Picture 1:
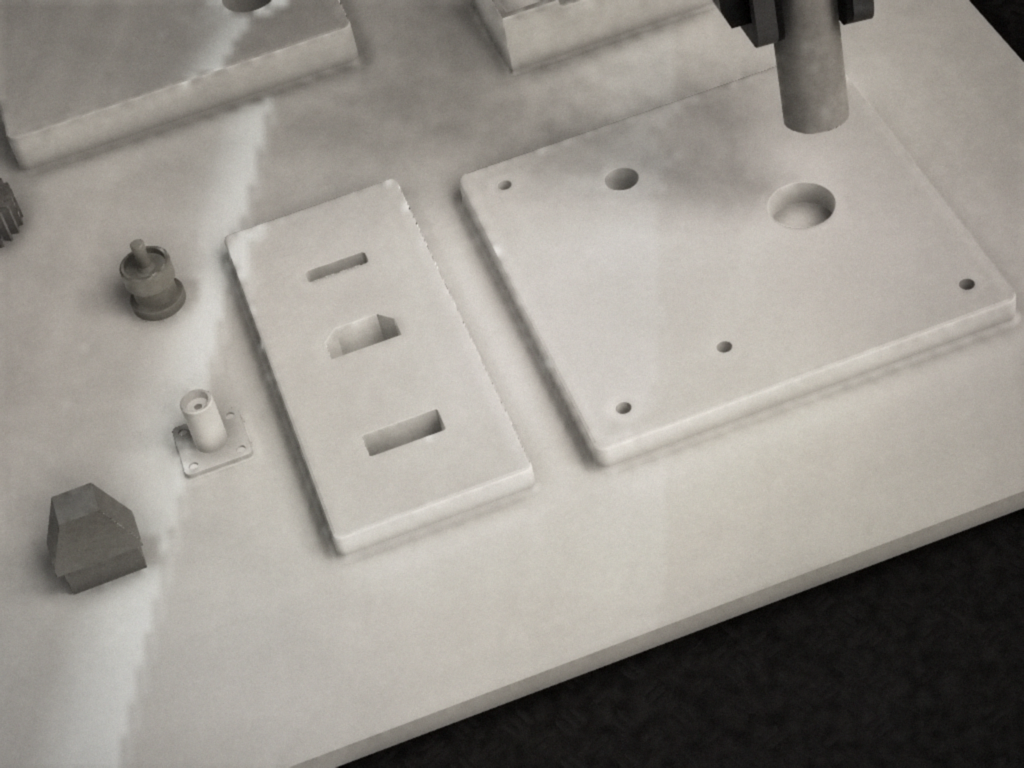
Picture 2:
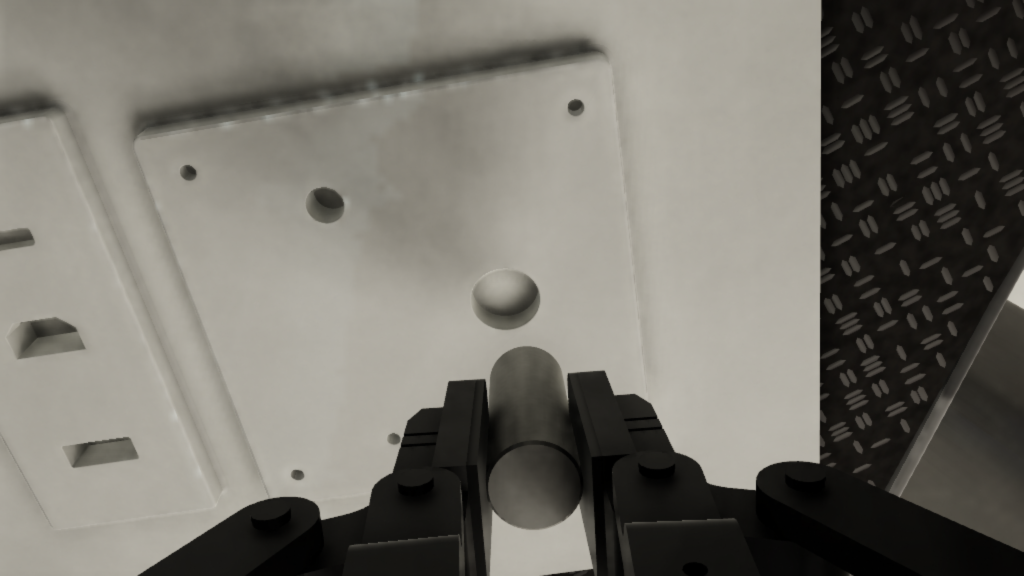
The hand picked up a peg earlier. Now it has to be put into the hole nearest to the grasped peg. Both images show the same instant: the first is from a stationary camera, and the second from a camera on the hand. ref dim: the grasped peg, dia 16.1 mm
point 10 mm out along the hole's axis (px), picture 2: (505, 319)
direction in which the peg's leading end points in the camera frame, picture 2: [-0.01, -0.25, 0.97]
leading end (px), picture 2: (526, 380)
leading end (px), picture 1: (816, 118)
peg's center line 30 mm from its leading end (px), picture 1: (803, 7)
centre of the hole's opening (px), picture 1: (801, 204)

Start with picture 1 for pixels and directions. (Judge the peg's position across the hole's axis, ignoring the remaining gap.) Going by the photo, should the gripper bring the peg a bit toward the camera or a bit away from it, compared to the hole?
A bit away from the camera, 2.7 mm.
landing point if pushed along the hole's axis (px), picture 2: (523, 312)
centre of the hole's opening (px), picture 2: (505, 299)

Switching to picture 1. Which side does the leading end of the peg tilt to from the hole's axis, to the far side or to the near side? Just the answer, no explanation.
near side

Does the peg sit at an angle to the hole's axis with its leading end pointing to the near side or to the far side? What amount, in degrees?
near side, 12.8°
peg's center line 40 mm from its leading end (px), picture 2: (532, 461)
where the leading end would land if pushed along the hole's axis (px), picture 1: (822, 210)
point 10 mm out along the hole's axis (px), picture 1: (799, 175)

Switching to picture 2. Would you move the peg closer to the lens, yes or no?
Yes

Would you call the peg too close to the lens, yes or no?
No
